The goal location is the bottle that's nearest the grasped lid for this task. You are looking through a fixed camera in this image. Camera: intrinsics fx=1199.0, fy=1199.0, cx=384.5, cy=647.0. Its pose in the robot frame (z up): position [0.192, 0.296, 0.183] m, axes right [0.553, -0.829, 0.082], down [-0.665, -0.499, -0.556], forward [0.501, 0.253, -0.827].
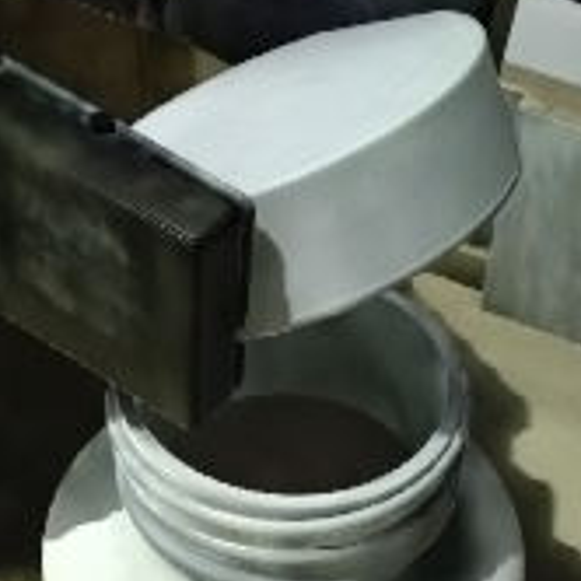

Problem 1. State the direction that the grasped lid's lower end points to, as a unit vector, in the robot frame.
[0.03, -0.47, -0.88]

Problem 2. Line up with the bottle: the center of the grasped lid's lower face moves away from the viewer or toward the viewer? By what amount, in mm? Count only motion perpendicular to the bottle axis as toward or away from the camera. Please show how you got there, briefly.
Lower end at (319, 228), bottle at (294, 376)
Gap along the axis ≈ 11.2 mm
Pushed straight on, it lands at (315, 319)
Its miss has a component of 58.0 px away from the viewer
Scale that way ≈ 6.85 px/mm
Offset = 58.0 / 6.85 = 8.5 mm
Final answer: toward, 8.5 mm

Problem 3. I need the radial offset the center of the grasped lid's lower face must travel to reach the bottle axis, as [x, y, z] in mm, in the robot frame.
[-8.0, -3.2, 0.0]

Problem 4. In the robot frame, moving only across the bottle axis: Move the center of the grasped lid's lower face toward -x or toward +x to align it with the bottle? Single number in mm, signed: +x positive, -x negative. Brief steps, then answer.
Move to the right ≈ -1.9 mm, along [0.57, -0.82, 0.00]
Move away from the viewer ≈ -8.5 mm, along [0.82, 0.57, 0.00]
x: -1.9 × 0.57 + -8.5 × 0.82 = -8.1 mm
Final answer: -8.1

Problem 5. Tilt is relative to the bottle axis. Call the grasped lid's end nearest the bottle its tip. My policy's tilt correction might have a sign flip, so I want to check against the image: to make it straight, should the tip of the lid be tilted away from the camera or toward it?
The tip should be tilted away from the camera.

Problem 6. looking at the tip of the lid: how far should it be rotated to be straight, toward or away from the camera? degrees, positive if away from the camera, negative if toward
+15°
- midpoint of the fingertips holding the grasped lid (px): (381, 198)
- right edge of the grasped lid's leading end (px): (521, 155)
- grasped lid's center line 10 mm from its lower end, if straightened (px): (323, 133)
